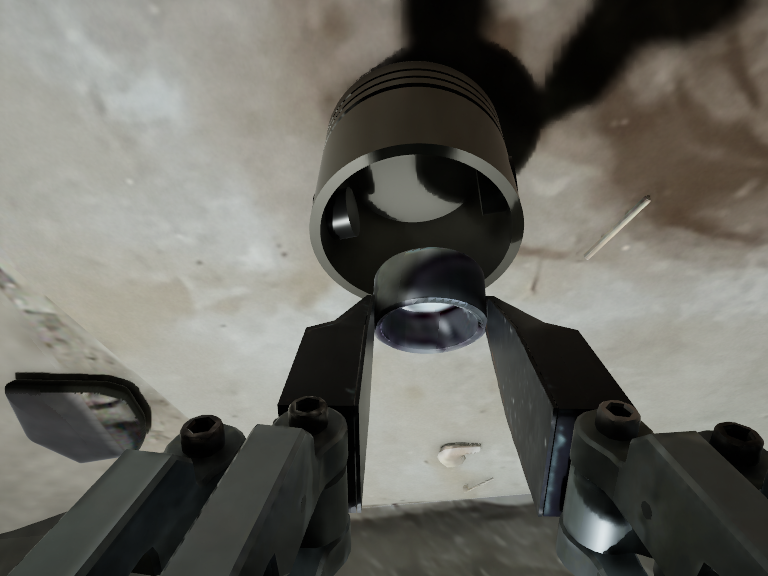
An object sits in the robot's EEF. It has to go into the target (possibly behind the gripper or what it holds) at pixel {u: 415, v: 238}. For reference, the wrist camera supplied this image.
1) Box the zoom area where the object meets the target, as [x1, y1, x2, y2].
[280, 30, 630, 380]
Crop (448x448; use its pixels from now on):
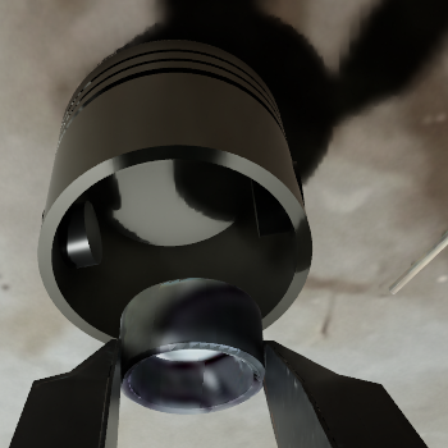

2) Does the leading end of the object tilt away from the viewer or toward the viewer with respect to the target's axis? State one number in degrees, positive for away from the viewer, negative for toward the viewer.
-11.0

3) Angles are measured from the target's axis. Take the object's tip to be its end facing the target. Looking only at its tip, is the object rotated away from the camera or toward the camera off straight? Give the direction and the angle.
Toward the camera, 11.0°

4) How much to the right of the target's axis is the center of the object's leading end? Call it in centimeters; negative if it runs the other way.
0.32

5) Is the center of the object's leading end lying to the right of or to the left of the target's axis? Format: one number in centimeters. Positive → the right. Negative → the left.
0.32

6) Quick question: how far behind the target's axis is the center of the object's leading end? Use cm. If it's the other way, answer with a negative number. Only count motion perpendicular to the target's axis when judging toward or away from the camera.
0.27

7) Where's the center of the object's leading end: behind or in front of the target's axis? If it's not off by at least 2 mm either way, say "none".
Behind

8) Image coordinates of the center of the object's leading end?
(190, 318)

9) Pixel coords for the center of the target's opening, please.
(173, 266)

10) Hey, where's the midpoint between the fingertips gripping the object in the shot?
(190, 352)

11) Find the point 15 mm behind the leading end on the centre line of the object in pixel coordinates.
(192, 380)

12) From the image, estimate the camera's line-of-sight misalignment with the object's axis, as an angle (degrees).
56.2°

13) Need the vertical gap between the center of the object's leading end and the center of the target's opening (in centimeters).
1.41 cm

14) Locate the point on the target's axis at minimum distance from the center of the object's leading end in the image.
(174, 310)

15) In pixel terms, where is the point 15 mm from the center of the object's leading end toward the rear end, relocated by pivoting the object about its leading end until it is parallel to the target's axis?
(193, 372)

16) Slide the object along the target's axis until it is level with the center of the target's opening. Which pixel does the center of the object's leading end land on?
(188, 275)
